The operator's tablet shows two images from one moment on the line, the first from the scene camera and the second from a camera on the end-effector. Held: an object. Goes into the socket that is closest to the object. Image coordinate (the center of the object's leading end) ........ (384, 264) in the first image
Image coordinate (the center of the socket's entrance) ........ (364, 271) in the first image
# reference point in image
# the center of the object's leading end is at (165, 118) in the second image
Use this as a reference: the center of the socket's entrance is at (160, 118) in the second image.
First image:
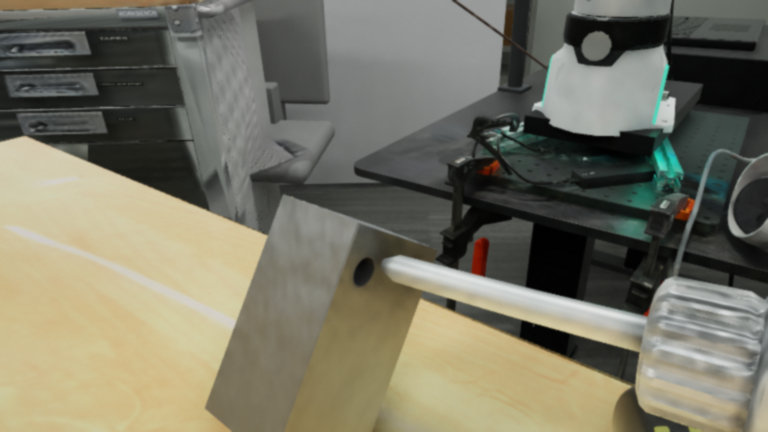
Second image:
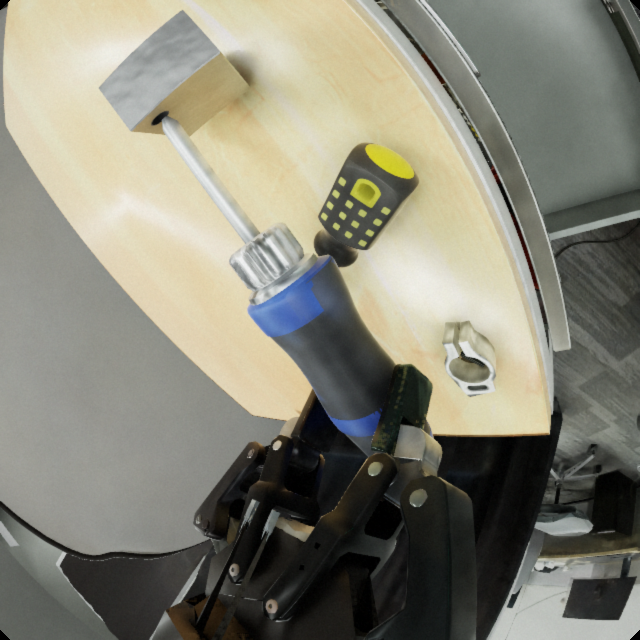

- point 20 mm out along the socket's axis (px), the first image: (434, 303)
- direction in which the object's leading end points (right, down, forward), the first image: [-0.80, -0.17, 0.58]
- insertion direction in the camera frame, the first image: [-0.78, -0.28, 0.56]
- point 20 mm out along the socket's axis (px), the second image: (188, 155)
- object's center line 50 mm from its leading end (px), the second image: (238, 224)
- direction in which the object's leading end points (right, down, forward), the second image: [-0.54, -0.77, -0.33]
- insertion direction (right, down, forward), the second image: [-0.56, -0.71, -0.42]
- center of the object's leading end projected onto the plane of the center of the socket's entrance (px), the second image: (160, 113)
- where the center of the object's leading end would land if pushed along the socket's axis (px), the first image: (374, 260)
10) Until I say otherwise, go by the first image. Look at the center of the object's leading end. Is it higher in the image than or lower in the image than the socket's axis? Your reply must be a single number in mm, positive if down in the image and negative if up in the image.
-3.5
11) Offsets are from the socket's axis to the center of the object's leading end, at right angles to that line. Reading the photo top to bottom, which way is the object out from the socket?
Toward the top
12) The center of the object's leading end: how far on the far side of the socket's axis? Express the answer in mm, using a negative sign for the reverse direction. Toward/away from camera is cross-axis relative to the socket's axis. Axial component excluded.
2.0
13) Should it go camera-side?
Yes.
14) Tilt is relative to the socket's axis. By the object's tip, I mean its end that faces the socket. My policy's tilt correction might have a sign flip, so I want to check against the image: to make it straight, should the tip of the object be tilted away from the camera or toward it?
The tip should be tilted toward the camera.
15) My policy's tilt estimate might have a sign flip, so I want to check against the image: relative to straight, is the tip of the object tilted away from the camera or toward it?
The tip is tilted away from the camera.
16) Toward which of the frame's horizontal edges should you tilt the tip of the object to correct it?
Toward the top edge
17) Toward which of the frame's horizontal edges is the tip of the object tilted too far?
Toward the bottom edge
